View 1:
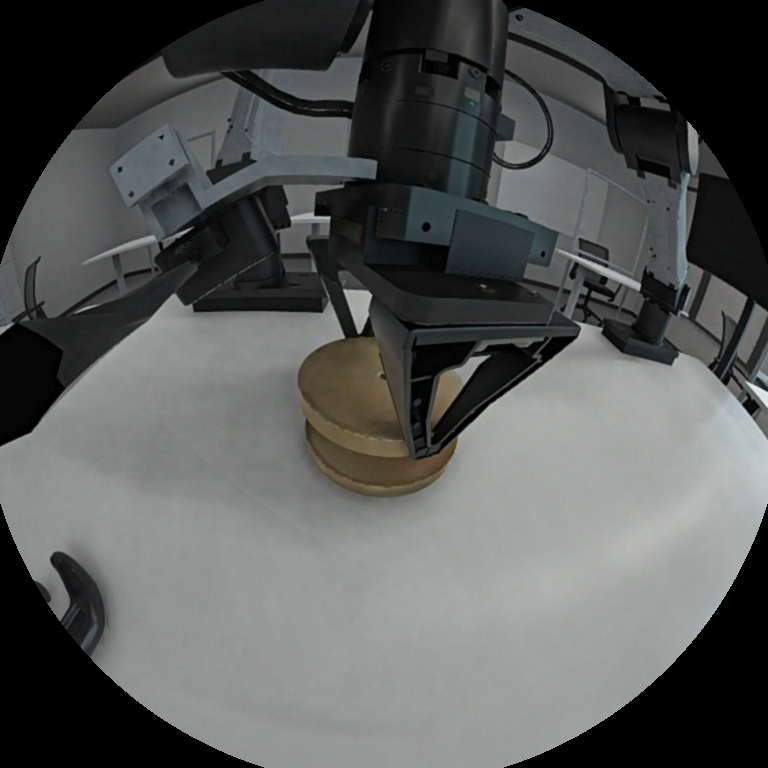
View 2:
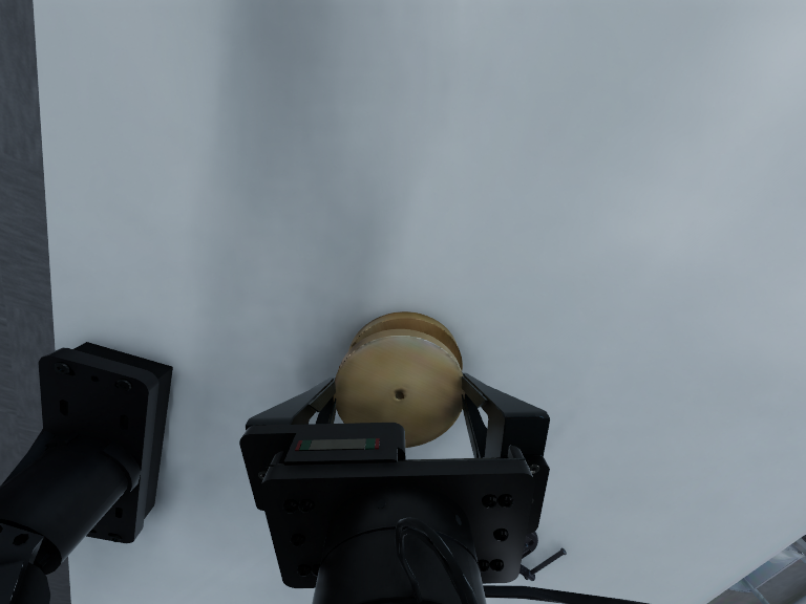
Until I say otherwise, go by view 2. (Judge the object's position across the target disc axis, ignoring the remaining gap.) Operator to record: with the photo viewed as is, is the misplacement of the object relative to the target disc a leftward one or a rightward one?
Leftward
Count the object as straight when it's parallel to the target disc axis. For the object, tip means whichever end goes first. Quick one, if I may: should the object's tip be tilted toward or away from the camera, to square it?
Toward
